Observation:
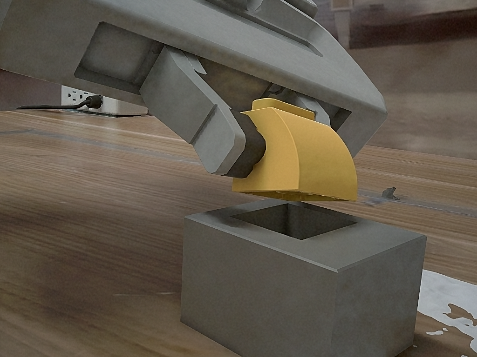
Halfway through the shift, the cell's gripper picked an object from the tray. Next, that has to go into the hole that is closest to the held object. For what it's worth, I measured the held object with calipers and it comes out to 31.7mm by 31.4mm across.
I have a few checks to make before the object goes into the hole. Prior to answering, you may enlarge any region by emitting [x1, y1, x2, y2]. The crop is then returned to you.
[140, 70, 380, 310]
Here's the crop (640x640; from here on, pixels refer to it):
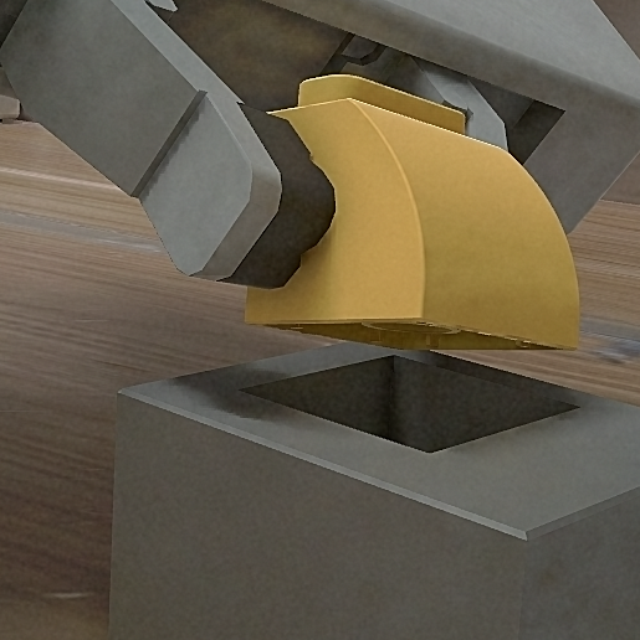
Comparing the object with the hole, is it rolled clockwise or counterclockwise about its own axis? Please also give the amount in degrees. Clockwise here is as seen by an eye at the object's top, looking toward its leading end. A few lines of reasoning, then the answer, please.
Across its leading end, its midline runs from (326, 337) to (504, 336)
Matched to the hole, that would run from (321, 336) to (509, 337)
So it's rolled about 4° clockwise
Answer: Clockwise, 4°
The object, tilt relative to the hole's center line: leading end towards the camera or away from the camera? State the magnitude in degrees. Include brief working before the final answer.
If it were straight, the object would be seen about 76° from end-on
It's seen about 95° from end-on
Its top leans 95 - 76 = 19° away from the camera, so its leading end points towards the camera
Answer: Towards, 19°
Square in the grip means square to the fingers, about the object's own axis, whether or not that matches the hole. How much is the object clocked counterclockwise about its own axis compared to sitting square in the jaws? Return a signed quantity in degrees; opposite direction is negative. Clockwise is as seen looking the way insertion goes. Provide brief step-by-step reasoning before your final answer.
Across its leading end, its midline runs from (326, 337) to (504, 336)
Square in the fingers, that would run from (328, 337) to (502, 336)
So it's rolled about 1° counterclockwise
Answer: 1
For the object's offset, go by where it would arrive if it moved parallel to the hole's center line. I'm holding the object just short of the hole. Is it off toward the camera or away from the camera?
It's off toward the camera.
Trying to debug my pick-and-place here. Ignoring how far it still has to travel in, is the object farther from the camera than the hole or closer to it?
Closer
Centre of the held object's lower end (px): (410, 337)
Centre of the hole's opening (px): (409, 398)
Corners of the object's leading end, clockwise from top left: (242, 323), (420, 320), (579, 350), (401, 350)
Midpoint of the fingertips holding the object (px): (396, 279)
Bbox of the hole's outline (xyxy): [236, 354, 581, 453]
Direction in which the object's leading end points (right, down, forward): [-0.09, 0.99, -0.12]
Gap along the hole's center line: 8.9 mm
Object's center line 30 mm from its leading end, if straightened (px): (428, 110)
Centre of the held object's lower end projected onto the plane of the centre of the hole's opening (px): (405, 401)
